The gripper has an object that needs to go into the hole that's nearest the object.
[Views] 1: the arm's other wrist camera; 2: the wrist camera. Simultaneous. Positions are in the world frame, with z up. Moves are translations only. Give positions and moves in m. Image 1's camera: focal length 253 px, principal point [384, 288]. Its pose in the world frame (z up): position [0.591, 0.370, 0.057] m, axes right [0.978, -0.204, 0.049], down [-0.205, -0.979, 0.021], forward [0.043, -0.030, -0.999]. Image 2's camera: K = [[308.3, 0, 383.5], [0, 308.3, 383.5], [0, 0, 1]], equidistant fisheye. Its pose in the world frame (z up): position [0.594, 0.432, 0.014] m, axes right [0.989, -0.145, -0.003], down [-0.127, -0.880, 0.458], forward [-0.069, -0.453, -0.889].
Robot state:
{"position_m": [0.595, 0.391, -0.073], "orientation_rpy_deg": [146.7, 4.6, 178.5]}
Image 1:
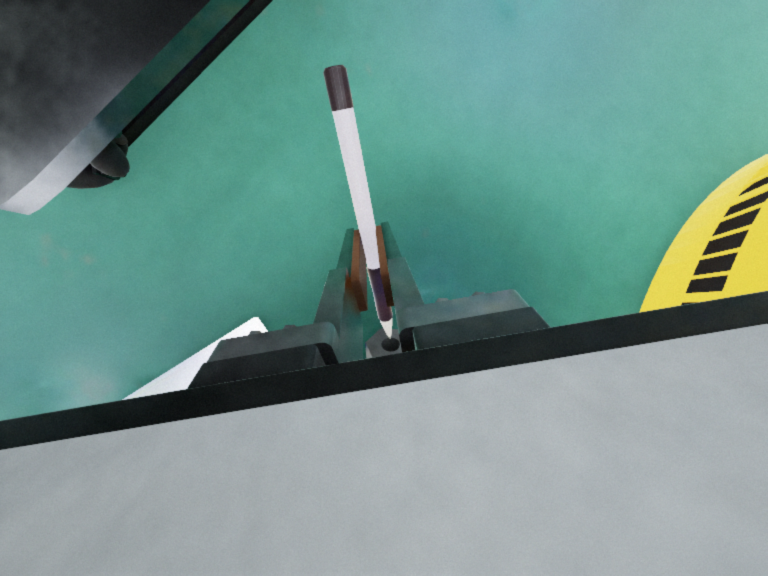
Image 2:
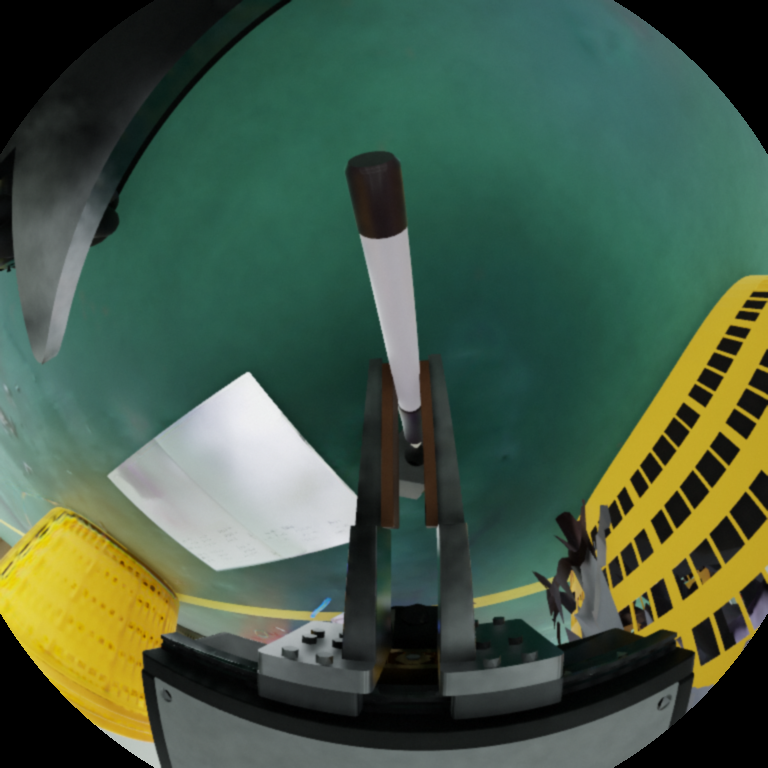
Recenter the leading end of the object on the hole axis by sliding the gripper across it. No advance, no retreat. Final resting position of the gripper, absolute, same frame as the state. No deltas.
[0.595, 0.389, -0.070]
